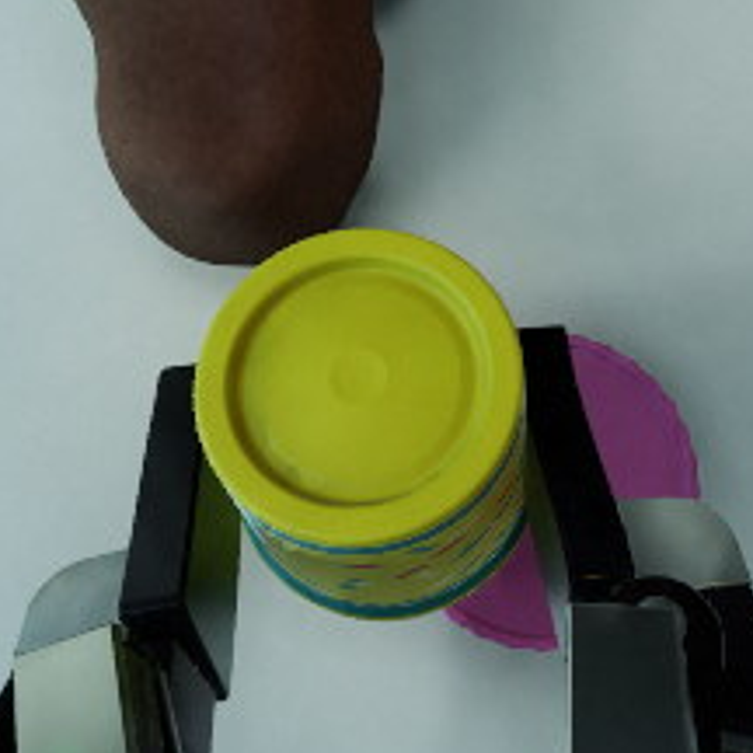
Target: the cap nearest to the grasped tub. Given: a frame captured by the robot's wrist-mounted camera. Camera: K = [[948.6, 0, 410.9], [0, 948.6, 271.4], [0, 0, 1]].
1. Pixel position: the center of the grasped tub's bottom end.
x=388, y=464
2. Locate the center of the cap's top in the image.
x=544, y=486
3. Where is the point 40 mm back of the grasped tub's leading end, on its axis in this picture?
x=363, y=391
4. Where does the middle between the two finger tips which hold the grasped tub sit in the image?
x=373, y=383
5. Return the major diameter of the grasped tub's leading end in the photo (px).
303 px
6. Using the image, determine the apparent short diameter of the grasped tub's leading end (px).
291 px
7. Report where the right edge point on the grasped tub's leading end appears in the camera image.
x=539, y=459
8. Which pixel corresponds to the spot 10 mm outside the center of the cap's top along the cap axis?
x=557, y=489
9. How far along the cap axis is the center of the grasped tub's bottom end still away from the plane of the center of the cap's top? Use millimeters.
Hard to tell from nearly end-on: roughly 3 to 20 mm. A side view would help.
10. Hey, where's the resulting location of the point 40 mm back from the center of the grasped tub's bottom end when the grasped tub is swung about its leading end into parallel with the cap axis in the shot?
x=404, y=473
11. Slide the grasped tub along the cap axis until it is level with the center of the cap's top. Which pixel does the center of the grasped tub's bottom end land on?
x=385, y=462
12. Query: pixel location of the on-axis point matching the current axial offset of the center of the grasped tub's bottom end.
x=557, y=489
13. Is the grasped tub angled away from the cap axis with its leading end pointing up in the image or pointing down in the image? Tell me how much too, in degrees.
Down, 14°
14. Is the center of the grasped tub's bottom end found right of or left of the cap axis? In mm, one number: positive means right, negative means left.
-26.8
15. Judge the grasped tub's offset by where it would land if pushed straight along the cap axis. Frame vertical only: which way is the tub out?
Toward the top
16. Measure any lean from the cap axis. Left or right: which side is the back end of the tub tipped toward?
Left
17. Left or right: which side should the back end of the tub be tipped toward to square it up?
Right
